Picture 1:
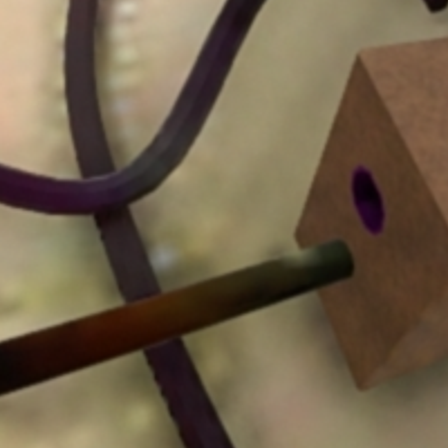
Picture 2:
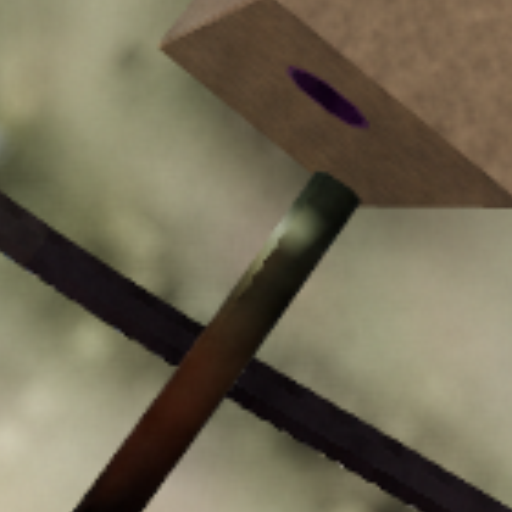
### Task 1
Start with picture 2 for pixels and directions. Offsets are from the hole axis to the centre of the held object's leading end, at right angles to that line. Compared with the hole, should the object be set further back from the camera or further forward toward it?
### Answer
Further forward

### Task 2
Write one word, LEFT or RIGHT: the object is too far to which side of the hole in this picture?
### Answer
RIGHT
